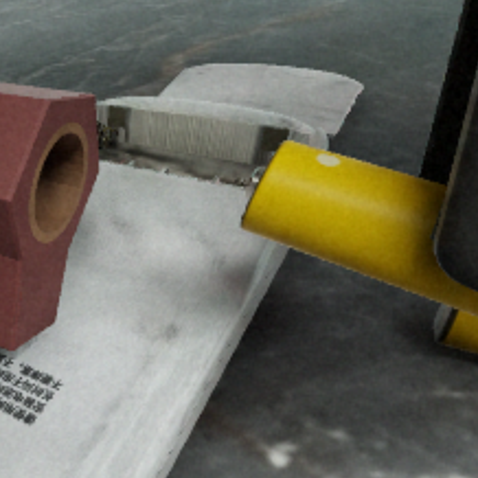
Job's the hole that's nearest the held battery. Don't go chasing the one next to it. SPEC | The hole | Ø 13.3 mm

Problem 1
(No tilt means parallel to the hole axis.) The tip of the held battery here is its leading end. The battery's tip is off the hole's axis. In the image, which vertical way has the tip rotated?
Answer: Up

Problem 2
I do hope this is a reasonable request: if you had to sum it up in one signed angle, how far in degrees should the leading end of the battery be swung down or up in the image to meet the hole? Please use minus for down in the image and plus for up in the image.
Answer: -8.0°

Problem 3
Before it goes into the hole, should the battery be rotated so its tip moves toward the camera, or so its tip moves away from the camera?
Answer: It should be rotated so its tip moves away from the camera.

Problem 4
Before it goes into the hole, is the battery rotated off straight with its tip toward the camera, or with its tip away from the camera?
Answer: It's rotated with its tip toward the camera.

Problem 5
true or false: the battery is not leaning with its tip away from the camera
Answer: true

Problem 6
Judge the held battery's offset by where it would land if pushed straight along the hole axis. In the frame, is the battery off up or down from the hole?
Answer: up
